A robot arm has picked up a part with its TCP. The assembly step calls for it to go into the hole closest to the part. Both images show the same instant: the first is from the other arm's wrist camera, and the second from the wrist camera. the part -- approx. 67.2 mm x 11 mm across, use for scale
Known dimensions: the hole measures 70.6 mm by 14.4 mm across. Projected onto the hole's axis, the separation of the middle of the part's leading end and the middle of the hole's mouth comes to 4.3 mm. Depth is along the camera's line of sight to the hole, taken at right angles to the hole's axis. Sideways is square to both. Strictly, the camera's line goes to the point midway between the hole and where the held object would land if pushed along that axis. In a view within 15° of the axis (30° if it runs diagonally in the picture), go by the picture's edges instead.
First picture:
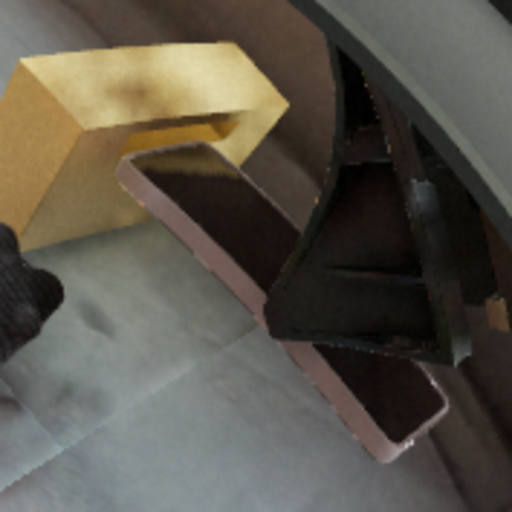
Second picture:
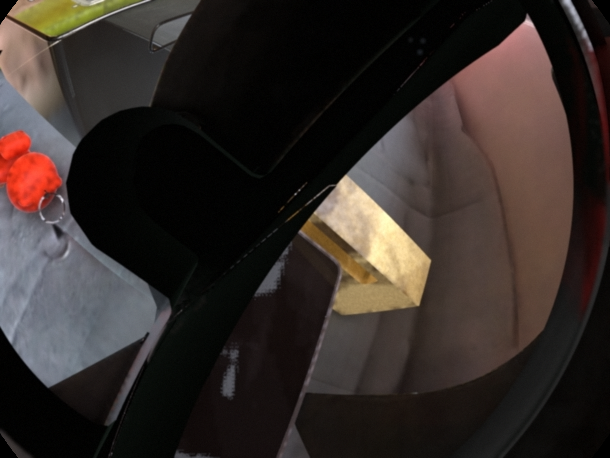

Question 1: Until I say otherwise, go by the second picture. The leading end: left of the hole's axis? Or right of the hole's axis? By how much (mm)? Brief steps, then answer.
Leading end at (296, 233), hole at (327, 246)
Gap along the axis ≈ 4.3 mm
Pushed straight in, it lands at (300, 228)
Its miss has a component of 32.3 px left
Scale that way ≈ 1.82 px/mm
Offset = 32.3 / 1.82 = 17.7 mm
So: left, 17.7 mm
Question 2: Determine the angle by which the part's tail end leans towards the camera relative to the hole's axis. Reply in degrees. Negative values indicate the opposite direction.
6
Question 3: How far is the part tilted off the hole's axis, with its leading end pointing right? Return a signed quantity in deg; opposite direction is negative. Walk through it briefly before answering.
Leading end at (296, 233)
50 mm back along its center line: (259, 316)
If it were straight, that would be at (243, 310)
The difference has a component of 17.1 px right
At about 2.23 px/mm, that's 17.1 / 2.23 = 7.7 mm
Its tail end leans asin(7.7 / 50) = 9° that way, so its leading end points left
So: -9
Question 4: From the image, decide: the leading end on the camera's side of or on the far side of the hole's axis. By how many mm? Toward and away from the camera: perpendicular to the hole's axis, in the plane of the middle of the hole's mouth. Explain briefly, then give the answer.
The second picture: leading end at (296, 233), hole at (327, 246)
The first picture: leading end at (157, 154), hole at (181, 136)
Let g be the gap along the axis, d the offset away from the second picture's camera, and s the offset to the right in the second picture
s ≈ -17.7 mm
In the second picture it looks 2.3 mm out along the axis: 0.85 g + 0.53 d + 0.04 s = 2.3
In the first picture it looks -13.1 mm across the axis (right is positive): -0.62 d + 0.78 s = -13.1
Solving: g = 4.2 mm, d = -1.1 mm
So: camera's side, 1.1 mm
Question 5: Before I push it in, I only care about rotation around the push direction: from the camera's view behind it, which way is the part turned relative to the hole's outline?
Clockwise
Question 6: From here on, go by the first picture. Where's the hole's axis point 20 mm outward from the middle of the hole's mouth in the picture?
(213, 175)
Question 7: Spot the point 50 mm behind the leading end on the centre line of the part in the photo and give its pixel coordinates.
(254, 244)
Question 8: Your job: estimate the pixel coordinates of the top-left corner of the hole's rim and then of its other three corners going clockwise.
(131, 133), (241, 120), (225, 140), (116, 156)
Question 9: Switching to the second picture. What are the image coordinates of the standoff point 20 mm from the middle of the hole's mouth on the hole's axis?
(310, 275)
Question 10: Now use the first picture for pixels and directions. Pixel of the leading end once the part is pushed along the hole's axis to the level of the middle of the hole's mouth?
(150, 145)
